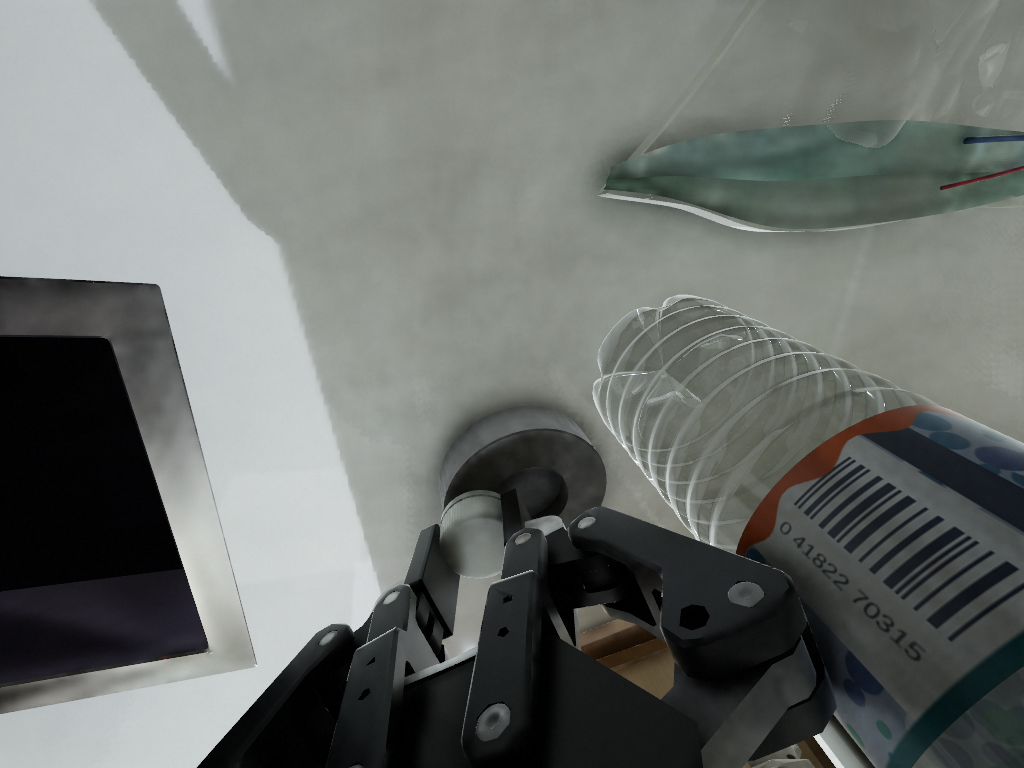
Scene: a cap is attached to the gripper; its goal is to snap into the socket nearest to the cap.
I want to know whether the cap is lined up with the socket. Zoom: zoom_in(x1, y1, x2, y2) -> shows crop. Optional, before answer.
zoom_in(270, 370, 640, 740)
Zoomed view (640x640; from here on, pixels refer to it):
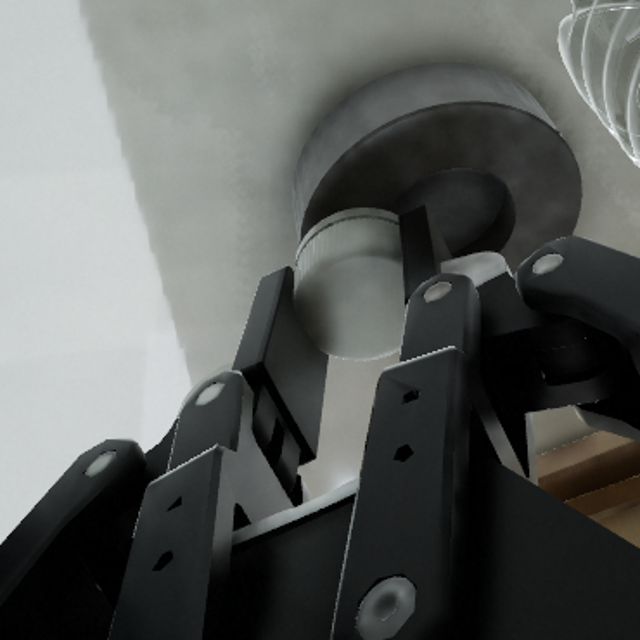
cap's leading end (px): x=362, y=264
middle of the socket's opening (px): x=447, y=227
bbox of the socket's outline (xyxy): [375, 168, 515, 283]
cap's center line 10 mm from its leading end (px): x=363, y=293
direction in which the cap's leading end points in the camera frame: [-0.10, -0.34, 0.94]
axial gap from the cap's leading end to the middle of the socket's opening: 5.6 mm
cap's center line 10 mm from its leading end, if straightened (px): x=370, y=296
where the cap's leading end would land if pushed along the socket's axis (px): x=357, y=247
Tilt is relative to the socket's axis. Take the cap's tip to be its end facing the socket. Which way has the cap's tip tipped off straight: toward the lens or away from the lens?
Away from the lens, by 9°.
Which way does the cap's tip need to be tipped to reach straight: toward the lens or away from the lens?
Toward the lens, by 9°.
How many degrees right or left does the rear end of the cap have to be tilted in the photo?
7° right.
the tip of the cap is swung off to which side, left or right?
right
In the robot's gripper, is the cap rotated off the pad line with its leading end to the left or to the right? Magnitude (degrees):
2° right
